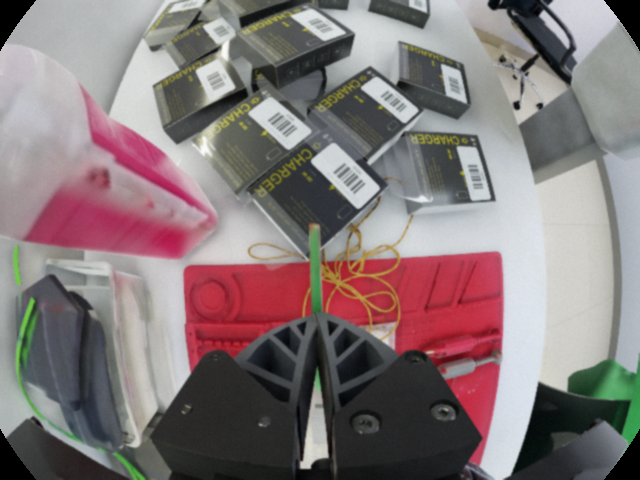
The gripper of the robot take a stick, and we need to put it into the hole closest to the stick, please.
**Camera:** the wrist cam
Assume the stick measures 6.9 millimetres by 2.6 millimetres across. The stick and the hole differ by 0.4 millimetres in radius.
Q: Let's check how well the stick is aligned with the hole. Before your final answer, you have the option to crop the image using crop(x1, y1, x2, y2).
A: crop(260, 330, 360, 430)
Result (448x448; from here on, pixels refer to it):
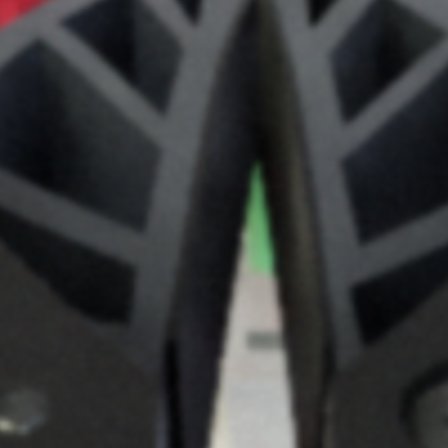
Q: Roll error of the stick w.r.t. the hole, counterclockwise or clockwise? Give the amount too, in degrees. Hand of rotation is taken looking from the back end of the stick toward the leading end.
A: Unclear from this view: probably between 19.0 deg clockwise and 9.0 deg counterclockwise. A closer look or another angle would help.
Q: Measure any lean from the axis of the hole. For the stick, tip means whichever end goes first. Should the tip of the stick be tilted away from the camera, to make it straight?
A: No
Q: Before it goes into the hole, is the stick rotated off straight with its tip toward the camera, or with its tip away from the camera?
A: It's rotated with its tip away from the camera.
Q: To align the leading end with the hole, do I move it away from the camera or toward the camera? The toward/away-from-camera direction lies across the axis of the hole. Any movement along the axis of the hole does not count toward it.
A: Toward
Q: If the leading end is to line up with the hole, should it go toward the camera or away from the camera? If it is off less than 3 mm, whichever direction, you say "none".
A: Toward
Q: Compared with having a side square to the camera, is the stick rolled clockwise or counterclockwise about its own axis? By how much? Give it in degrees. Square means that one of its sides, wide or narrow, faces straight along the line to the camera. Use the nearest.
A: Unclear from this view: somewhere between 23.0 deg clockwise and 5.0 deg counterclockwise. A closer look or another angle would help.
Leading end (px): [269, 271]
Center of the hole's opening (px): [271, 341]
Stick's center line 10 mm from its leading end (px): [267, 242]
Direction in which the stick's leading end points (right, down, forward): [0.02, 0.86, 0.50]
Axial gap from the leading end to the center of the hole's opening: 7 mm
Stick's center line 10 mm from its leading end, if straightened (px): [268, 237]
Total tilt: 5.3 deg
